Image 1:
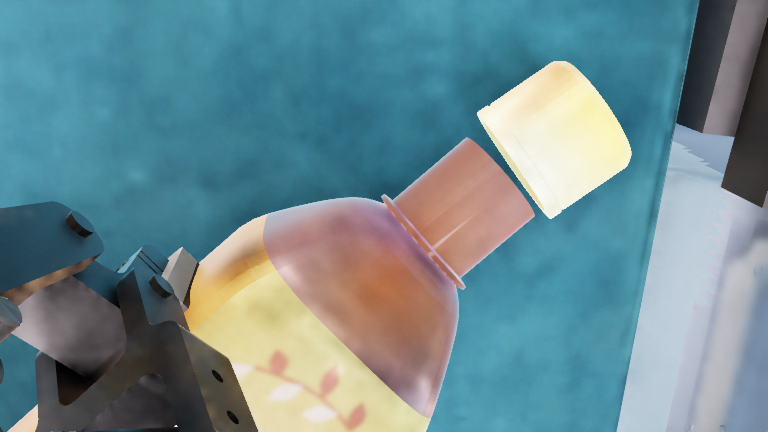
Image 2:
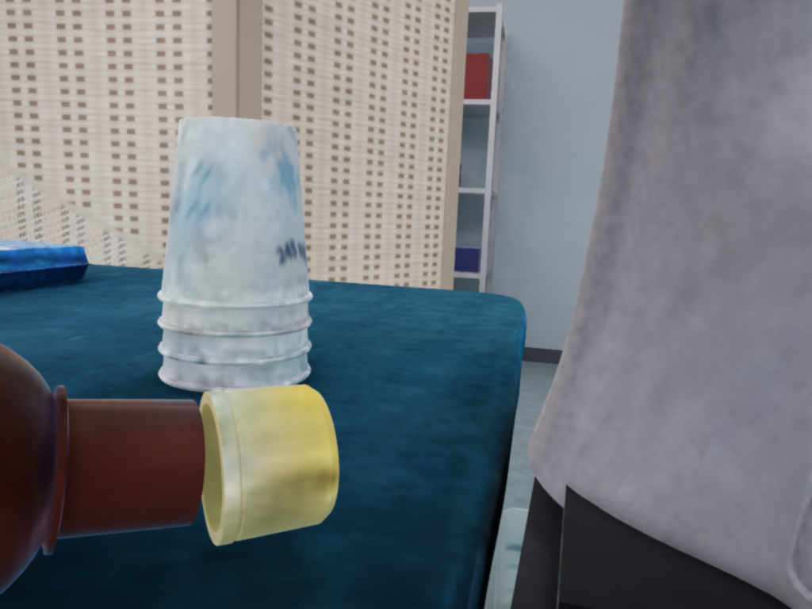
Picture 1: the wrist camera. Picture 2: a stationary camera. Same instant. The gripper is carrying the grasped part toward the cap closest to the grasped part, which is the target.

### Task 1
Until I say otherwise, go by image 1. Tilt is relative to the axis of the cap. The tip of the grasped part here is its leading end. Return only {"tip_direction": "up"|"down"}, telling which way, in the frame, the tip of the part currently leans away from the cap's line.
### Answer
{"tip_direction": "up"}
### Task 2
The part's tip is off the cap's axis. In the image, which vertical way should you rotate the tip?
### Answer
Down
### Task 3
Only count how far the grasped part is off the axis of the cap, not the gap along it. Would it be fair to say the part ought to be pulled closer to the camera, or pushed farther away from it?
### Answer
pushed
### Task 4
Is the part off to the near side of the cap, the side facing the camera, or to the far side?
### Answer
near
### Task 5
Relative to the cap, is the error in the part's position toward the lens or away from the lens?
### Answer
Toward the lens
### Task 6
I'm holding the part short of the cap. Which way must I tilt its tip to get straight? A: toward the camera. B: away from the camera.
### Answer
A
